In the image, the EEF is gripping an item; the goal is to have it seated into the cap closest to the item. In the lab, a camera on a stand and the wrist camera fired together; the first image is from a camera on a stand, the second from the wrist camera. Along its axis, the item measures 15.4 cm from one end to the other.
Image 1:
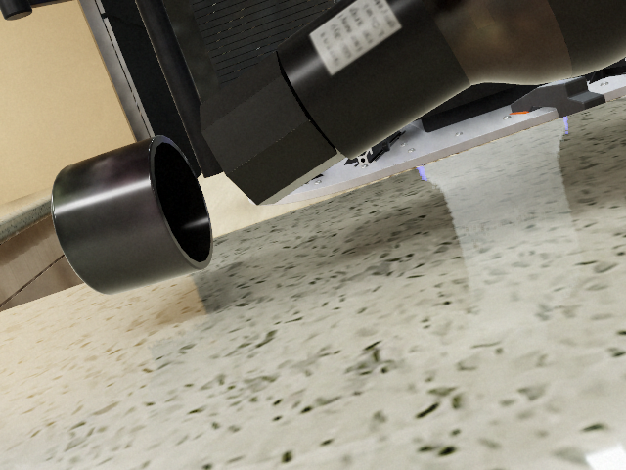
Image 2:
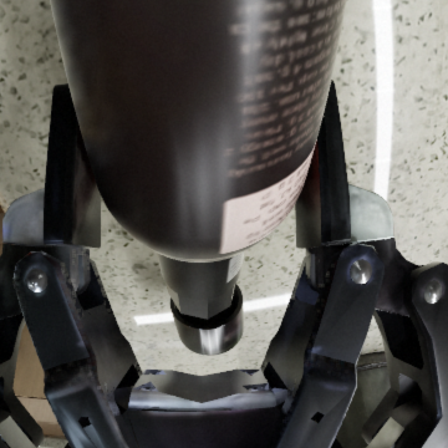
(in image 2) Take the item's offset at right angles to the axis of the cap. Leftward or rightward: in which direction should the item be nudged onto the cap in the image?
Rightward
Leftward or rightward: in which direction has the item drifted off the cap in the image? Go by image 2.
Leftward
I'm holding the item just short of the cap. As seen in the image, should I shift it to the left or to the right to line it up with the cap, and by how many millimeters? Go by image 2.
To the right, 1 mm
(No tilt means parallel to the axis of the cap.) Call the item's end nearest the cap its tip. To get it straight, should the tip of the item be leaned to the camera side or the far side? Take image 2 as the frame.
Lean it 17° to the camera side.
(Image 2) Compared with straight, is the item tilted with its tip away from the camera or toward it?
It's tilted with its tip away from the camera.
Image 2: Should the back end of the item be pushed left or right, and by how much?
Left, 3°
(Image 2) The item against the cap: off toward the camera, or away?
toward the camera
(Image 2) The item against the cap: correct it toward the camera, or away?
away
